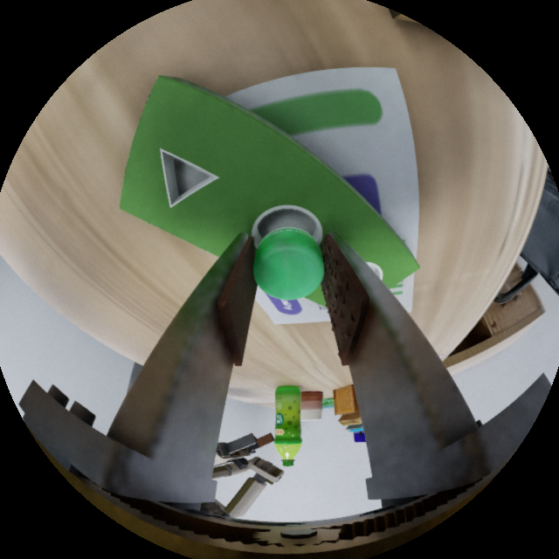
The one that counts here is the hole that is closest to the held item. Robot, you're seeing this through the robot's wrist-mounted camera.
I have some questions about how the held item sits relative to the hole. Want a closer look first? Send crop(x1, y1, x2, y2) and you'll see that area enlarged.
crop(240, 200, 360, 320)
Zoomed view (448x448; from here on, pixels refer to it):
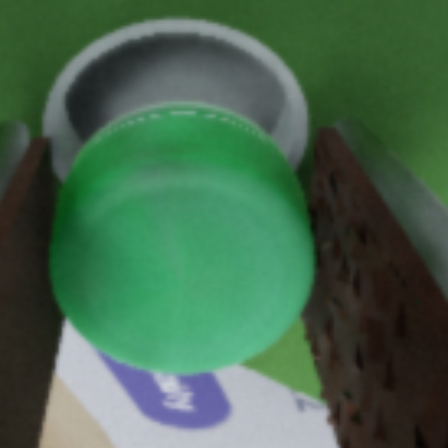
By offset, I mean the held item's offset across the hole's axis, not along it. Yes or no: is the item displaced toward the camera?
No
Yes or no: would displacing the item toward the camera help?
Yes
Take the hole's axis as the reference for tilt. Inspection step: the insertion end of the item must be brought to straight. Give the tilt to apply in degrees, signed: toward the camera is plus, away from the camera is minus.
10.6°
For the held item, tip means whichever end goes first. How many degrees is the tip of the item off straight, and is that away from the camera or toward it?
10.6°, away from the camera
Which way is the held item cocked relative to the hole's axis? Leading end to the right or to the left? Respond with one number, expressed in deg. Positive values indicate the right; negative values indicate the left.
0.2
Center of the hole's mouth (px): (176, 136)
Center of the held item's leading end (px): (180, 209)
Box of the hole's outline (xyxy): [57, 32, 294, 223]
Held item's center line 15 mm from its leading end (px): (182, 281)
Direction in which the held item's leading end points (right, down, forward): [0.02, -0.62, 0.79]
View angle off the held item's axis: 31.4°
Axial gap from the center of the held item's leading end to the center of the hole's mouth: 10 mm
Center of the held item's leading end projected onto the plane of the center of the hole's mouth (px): (179, 160)
